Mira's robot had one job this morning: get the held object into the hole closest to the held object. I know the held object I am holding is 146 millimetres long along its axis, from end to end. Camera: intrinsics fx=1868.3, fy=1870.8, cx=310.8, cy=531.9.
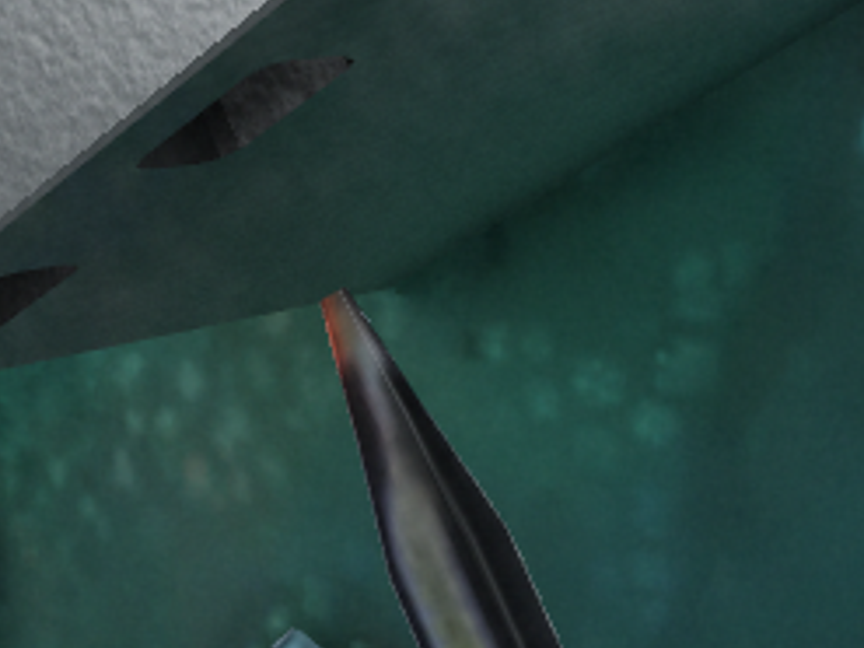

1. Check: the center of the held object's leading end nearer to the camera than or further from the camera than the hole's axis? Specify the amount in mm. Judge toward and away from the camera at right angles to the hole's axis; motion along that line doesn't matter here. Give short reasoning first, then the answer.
Leading end at (333, 294), hole at (244, 114)
Gap along the axis ≈ 12.6 mm
Pushed straight in, it lands at (265, 136)
Its miss has a component of 28.8 px further from the camera
Scale that way ≈ 3.9 px/mm
Offset = 28.8 / 3.9 = 7.4 mm
Final answer: 7.4 mm further

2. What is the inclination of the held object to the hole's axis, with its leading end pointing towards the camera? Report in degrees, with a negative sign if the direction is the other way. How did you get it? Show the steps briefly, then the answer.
If it were straight, the held object would be seen about 80° from end-on
It's seen about 81° from end-on
Its back end leans 81 - 80 = 1° further from the camera, so its leading end points nearer to the camera
Final answer: 1

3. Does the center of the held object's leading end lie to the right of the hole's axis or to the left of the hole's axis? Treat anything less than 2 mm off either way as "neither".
neither

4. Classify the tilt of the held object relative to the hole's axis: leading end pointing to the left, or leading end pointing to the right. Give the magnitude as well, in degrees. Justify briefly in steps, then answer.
Leading end at (333, 294)
20 mm back along its center line: (445, 548)
If it were straight, that would be at (441, 549)
The difference has a component of 3.8 px to the right
At about 13.99 px/mm, that's 3.8 / 13.99 = 0.3 mm
Its back end leans asin(0.3 / 20) = 1° that way, so its leading end points to the left
Final answer: 1° left

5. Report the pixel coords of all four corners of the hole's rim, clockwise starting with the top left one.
(123, 172), (266, 60), (367, 54), (224, 161)

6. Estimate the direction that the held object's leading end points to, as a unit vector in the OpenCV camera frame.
[-0.40, -0.91, 0.04]
